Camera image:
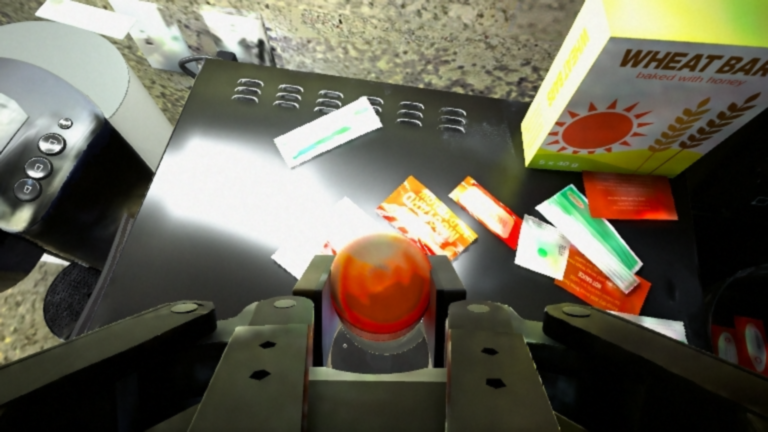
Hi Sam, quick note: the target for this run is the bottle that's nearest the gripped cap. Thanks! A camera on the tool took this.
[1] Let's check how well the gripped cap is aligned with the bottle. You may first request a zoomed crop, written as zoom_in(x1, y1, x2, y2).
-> zoom_in(290, 210, 480, 400)
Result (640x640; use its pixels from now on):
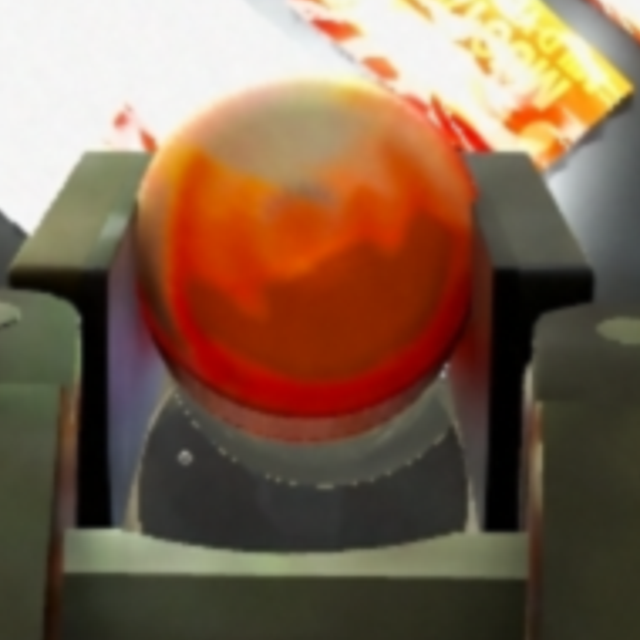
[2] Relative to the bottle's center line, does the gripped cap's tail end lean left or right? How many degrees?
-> 0°
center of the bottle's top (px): (324, 312)
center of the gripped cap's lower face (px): (305, 275)
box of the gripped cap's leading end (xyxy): [142, 118, 468, 444]
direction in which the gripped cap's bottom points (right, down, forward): [-0.02, 0.36, 0.93]
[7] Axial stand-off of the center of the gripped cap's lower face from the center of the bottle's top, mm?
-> Hard to tell when looking along the axis: roughly 5 to 21 mm. A look from the side would help.
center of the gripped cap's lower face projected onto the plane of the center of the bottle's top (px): (304, 310)
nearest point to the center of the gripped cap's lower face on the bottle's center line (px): (327, 277)
